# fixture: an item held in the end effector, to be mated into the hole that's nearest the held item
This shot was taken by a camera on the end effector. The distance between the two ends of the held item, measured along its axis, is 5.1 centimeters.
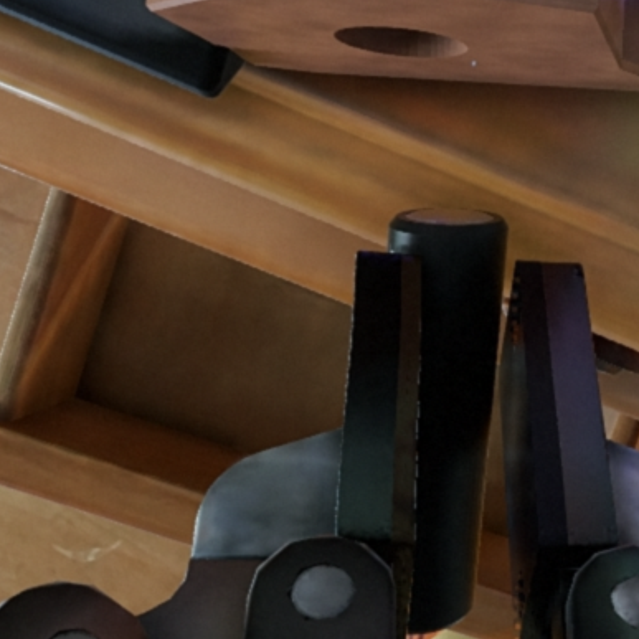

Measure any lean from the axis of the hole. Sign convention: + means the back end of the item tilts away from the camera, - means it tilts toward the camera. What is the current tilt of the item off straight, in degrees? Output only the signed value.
+14
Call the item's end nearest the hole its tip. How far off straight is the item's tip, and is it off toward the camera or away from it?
14°, toward the camera
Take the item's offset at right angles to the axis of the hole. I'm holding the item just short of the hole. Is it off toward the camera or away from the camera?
It's off toward the camera.
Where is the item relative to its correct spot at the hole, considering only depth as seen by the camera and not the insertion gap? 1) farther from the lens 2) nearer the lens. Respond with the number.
2
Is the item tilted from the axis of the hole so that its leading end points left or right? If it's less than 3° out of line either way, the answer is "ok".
ok
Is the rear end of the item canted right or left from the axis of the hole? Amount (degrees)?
0°
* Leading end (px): [450, 214]
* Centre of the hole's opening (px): [401, 42]
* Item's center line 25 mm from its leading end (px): [439, 424]
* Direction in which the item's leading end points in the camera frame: [0.06, -0.96, -0.26]
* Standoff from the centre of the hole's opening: 19 mm
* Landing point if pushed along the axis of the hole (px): [458, 42]
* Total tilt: 14°
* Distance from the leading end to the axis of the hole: 7 mm
